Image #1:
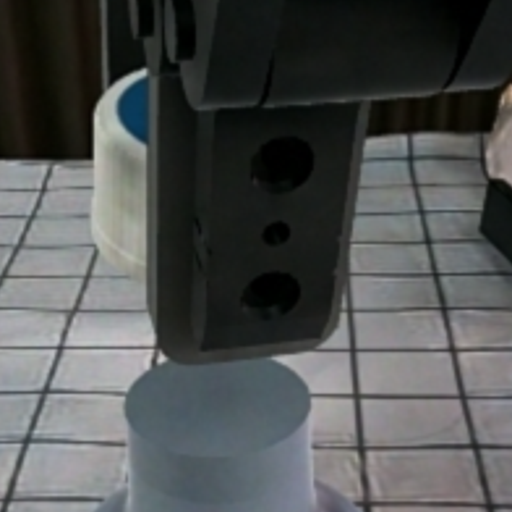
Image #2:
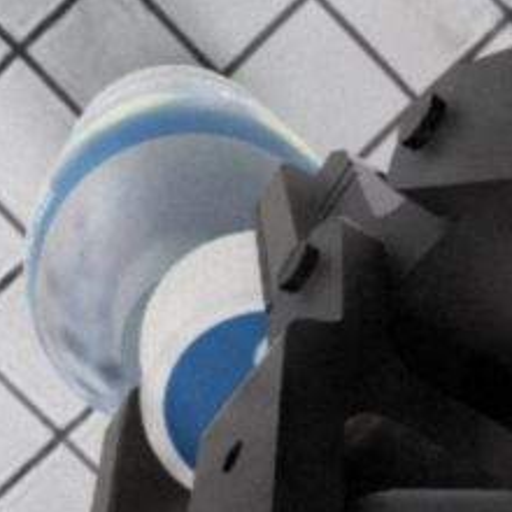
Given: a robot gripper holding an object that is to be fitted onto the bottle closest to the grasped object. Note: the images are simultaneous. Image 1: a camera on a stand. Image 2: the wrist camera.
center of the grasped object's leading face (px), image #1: x=210, y=227
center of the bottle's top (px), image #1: x=217, y=400
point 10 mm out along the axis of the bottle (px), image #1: x=214, y=335
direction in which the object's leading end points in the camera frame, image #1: [-0.05, 0.78, 0.62]
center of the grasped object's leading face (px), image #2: x=261, y=342
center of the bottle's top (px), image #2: x=204, y=349
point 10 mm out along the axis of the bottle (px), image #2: x=208, y=369
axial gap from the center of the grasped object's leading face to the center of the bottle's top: 20.9 mm
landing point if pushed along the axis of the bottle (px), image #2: x=247, y=302
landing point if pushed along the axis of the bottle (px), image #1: x=215, y=362
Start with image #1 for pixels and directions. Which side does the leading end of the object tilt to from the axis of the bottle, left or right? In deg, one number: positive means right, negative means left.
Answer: -5
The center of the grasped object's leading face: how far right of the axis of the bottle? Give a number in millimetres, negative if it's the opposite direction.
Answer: 0.0
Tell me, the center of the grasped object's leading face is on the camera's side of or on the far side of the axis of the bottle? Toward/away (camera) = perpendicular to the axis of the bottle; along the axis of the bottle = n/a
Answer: far side
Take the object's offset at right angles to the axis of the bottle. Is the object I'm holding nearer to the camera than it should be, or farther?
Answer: It's farther than it should be.
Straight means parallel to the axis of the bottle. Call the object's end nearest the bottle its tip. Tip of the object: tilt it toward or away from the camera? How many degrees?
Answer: Toward, 9°
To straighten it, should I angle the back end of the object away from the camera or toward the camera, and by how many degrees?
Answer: Away from the camera, 9 degrees
